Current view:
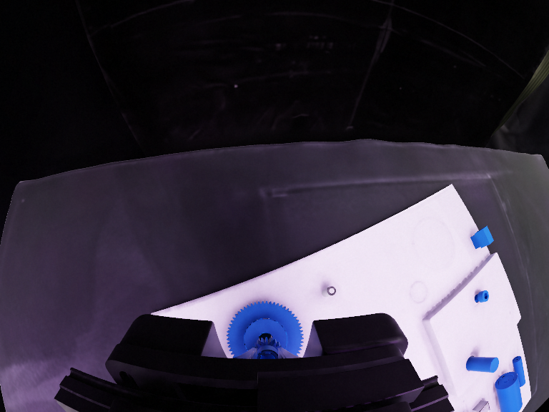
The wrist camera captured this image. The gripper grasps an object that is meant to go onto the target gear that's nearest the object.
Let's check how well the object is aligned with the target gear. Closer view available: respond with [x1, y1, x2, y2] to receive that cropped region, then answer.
[200, 280, 320, 400]
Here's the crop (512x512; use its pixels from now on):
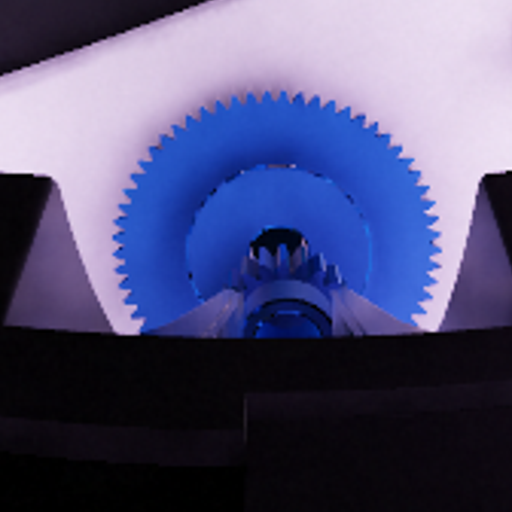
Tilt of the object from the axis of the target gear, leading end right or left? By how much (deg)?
Right, 1°
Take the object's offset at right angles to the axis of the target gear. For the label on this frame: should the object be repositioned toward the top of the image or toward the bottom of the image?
Top
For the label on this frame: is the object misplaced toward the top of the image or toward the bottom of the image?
Bottom
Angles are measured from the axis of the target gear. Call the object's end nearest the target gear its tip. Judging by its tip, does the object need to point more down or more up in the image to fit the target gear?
down
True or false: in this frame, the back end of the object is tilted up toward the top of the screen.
False
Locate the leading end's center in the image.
(285, 302)
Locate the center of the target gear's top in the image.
(279, 254)
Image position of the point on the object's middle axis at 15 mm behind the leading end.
(287, 331)
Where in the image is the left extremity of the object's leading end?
(220, 300)
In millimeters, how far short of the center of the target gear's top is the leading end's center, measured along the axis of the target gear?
Hard to tell from nearly end-on: roughly 3 to 23 mm. A look from the side would help.
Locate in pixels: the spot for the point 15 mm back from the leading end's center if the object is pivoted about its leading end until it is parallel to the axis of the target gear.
(288, 315)
